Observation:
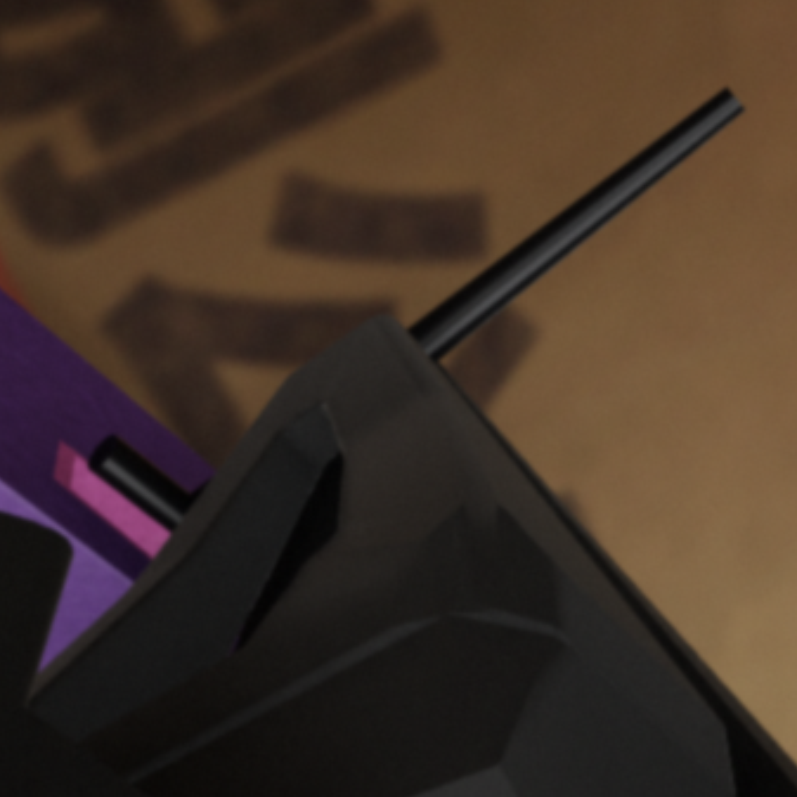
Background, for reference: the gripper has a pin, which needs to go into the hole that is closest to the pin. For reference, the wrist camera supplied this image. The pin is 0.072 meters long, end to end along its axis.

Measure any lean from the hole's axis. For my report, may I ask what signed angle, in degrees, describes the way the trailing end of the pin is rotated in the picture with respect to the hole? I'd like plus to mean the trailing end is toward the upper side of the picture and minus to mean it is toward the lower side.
+2°
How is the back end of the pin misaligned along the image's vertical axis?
Tilted up
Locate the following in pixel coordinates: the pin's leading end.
(179, 536)
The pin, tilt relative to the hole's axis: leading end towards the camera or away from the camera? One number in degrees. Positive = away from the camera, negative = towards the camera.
-1
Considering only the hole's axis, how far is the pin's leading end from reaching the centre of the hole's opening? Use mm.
3.2 mm
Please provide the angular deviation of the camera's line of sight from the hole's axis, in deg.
61°
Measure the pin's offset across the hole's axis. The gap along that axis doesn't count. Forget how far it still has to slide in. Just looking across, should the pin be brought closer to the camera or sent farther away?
farther away
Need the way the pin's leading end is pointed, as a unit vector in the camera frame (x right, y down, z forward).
[-0.71, 0.58, 0.39]
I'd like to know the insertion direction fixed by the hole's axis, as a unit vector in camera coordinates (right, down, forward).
[-0.72, 0.55, 0.42]
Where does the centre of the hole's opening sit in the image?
(167, 545)
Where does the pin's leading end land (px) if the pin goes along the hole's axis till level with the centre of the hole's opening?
(159, 551)
